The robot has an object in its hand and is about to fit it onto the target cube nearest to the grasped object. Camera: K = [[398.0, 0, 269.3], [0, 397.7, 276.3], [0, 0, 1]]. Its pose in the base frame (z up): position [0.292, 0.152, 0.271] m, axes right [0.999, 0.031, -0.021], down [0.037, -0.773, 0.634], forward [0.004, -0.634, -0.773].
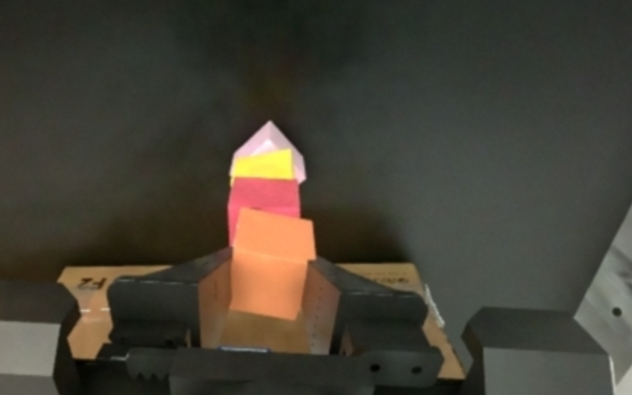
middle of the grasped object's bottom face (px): (269, 241)
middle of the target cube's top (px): (263, 239)
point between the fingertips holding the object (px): (271, 255)
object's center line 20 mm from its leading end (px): (268, 266)
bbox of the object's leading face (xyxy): [229, 205, 312, 273]
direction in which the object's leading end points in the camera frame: [0.03, -0.65, 0.76]
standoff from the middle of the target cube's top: 2.1 mm
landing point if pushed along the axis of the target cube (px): (269, 239)
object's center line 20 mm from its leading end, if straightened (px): (268, 266)
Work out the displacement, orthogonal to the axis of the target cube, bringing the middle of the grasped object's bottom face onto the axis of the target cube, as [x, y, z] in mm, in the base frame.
[-3.0, -0.2, 0.0]
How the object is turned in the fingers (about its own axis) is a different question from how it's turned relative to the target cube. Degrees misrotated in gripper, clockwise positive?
+10°
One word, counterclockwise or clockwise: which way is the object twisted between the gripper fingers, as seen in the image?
clockwise
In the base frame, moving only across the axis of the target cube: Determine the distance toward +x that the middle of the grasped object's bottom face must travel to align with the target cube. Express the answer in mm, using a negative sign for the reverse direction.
-3.0
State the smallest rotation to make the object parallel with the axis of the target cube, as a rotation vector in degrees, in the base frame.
[-1, 0, 0]
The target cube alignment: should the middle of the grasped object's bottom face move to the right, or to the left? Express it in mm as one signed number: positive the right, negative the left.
-3.0
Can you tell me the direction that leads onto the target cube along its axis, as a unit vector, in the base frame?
[0.00, 0.00, -1.00]
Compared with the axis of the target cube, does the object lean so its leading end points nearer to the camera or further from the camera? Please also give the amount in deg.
nearer, 1°
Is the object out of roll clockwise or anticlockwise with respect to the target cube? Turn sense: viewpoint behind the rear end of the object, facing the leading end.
clockwise
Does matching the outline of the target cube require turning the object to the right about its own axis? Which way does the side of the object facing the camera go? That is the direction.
no
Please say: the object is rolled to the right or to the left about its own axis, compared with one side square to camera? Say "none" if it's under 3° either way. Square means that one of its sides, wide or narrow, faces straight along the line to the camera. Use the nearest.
right
